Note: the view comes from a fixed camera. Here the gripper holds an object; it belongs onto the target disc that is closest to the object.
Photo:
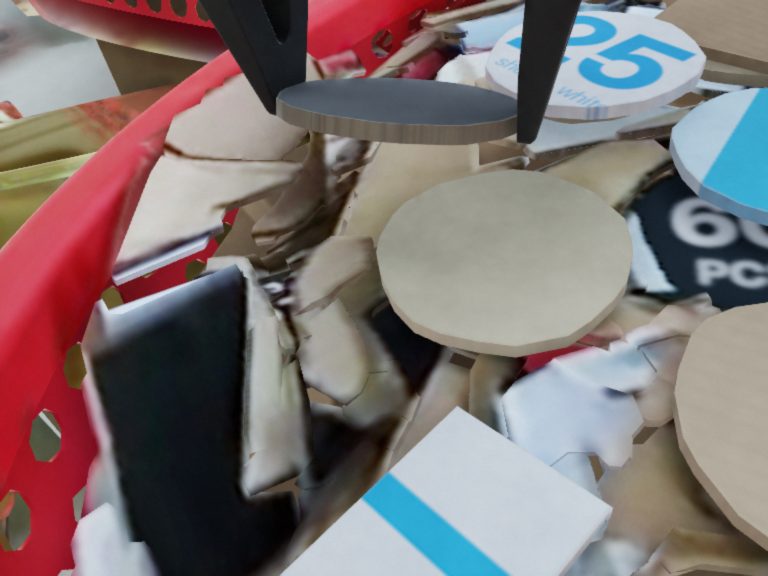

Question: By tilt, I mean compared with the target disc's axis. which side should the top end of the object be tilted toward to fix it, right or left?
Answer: left
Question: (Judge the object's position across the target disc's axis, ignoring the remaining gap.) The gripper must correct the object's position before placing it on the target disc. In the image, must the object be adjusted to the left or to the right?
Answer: To the right
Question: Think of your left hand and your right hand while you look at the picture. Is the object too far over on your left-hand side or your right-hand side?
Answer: It's too far over on the left-hand side.
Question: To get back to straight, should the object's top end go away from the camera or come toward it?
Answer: Toward
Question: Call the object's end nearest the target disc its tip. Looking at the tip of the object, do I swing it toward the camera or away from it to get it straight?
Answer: Away
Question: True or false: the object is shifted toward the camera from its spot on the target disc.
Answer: False
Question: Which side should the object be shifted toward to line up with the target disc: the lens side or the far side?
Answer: the lens side
